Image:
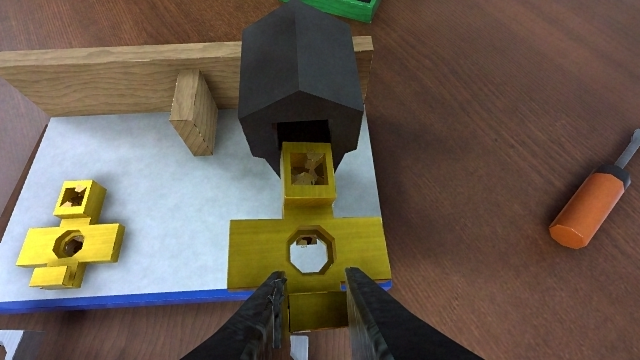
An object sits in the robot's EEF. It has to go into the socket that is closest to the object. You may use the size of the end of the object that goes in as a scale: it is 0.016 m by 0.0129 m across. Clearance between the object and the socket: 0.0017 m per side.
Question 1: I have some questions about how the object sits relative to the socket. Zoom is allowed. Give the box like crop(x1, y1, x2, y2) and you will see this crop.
crop(200, 50, 450, 300)
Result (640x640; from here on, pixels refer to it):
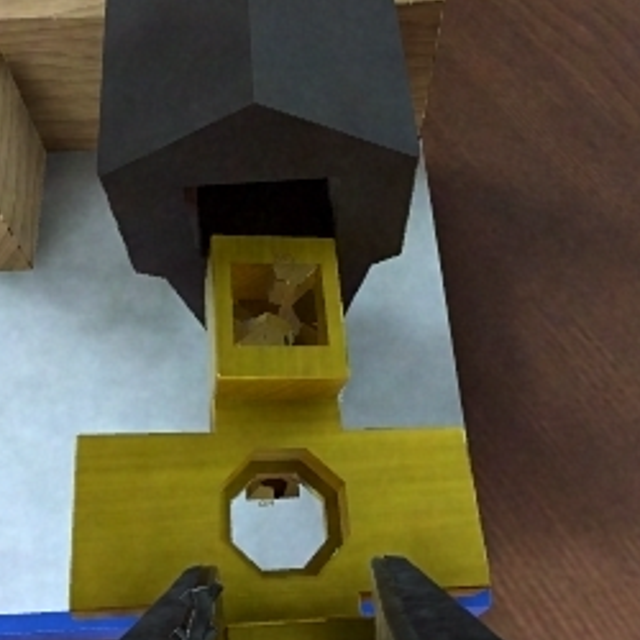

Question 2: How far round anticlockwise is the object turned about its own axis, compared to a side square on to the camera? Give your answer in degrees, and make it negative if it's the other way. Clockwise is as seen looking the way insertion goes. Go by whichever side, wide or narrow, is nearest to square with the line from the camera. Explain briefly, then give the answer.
Across its leading end, its midline runs from (207, 260) to (325, 263)
Square to the camera, that would run from (208, 265) to (326, 257)
So it's rolled about 10° clockwise
Answer: -10

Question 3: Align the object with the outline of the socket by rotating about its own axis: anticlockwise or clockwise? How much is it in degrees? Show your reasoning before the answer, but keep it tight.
Across its leading end, its midline runs from (207, 260) to (325, 263)
Matched to the socket, that would run from (208, 266) to (326, 257)
So it's rolled about 10° clockwise
Answer: 10 deg anticlockwise

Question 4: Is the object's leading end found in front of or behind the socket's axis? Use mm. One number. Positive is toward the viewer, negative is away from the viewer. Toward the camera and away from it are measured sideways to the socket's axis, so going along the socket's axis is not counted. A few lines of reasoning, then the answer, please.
Leading end at (267, 261), socket at (264, 219)
Gap along the axis ≈ 3.3 mm
Pushed straight in, it lands at (266, 241)
Its miss has a component of 21.3 px away from the viewer
Scale that way ≈ 4.19 px/mm
Offset = 21.3 / 4.19 = 5.1 mm
Answer: -5.1

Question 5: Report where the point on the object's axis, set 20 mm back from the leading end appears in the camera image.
(277, 399)

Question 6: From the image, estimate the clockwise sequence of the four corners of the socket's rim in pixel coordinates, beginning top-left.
(182, 186), (339, 176), (336, 248), (198, 257)

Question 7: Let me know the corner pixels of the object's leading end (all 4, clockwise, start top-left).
(211, 233), (334, 236), (316, 286), (204, 284)

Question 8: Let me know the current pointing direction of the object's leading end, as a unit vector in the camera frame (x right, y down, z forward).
[-0.08, -0.89, 0.44]

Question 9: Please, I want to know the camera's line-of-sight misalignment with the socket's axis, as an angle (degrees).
55

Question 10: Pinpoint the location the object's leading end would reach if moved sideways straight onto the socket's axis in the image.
(265, 241)

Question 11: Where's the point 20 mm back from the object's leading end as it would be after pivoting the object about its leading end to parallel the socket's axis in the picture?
(275, 398)
